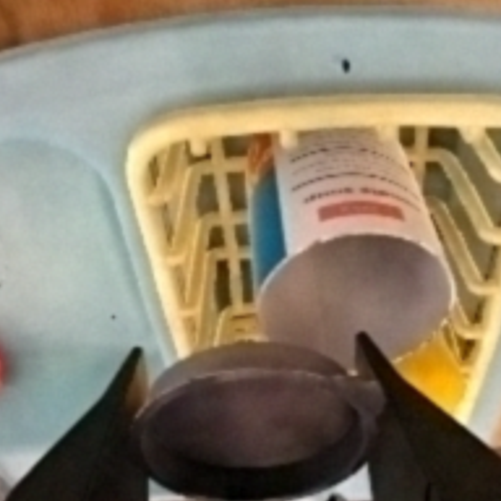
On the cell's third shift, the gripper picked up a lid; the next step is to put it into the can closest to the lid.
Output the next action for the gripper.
Move the lid 33.4 mm right and 0.7 mm closer to the camera. Then push it straight in.
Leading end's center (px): x=252, y=412
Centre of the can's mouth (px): x=356, y=309
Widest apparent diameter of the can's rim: 194 px
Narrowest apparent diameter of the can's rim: 134 px
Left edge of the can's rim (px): x=258, y=320
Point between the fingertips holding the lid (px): x=253, y=355
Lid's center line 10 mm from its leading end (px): x=254, y=443
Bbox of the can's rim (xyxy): [259, 233, 451, 369]
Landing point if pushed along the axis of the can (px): x=248, y=323
